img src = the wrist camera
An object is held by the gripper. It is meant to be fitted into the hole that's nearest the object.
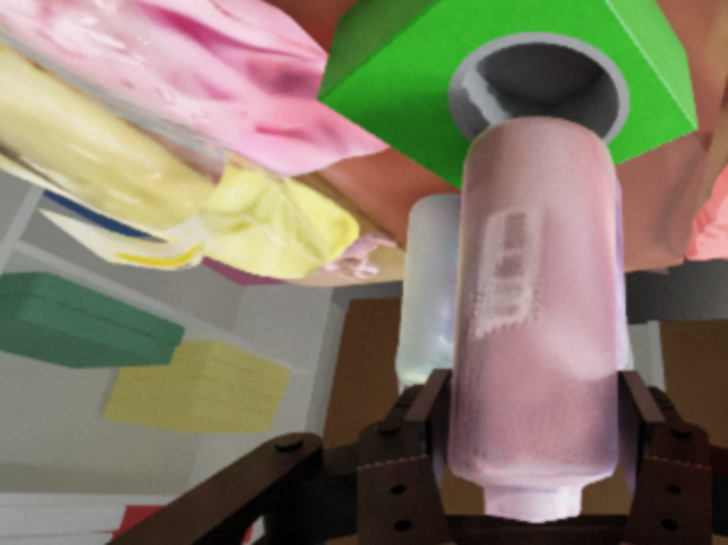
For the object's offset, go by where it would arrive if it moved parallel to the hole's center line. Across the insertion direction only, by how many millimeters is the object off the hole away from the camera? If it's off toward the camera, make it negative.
+13.4 mm
